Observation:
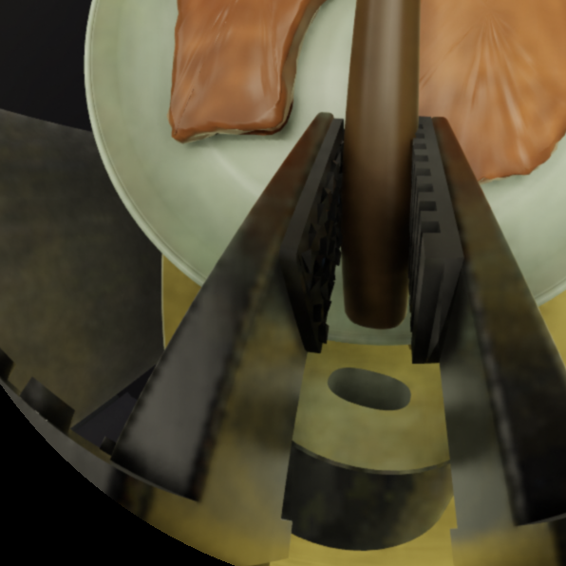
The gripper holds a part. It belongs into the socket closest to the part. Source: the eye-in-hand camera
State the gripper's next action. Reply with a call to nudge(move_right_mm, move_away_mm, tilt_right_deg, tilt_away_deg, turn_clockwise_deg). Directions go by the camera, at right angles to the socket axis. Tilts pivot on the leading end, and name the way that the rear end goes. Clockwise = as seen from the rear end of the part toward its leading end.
nudge(2.3, -2.3, 10, 13, 0)
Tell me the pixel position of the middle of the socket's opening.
(369, 387)
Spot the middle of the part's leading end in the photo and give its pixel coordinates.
(375, 321)
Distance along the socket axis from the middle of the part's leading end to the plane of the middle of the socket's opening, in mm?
16.6 mm
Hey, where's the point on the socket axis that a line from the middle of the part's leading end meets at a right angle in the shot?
(385, 327)
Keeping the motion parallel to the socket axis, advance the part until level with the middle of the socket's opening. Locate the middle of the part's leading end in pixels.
(360, 380)
